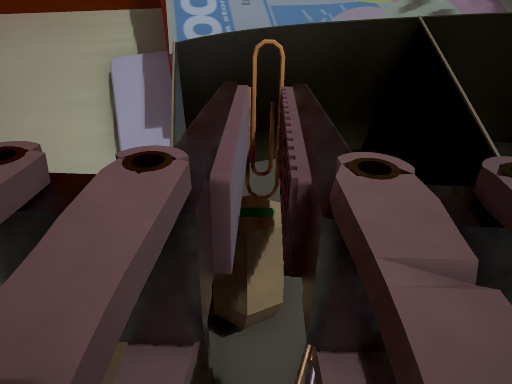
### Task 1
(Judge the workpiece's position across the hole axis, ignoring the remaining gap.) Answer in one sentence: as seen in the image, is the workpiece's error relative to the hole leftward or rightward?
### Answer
Its error is rightward.
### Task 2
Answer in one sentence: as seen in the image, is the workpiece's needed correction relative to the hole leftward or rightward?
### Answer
Its needed correction is leftward.
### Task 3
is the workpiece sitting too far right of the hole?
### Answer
yes
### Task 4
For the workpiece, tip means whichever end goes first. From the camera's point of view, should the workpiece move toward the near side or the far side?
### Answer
Toward the near side.
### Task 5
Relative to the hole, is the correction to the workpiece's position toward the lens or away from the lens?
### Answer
Toward the lens
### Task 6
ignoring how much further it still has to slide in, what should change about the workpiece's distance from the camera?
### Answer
make it closer
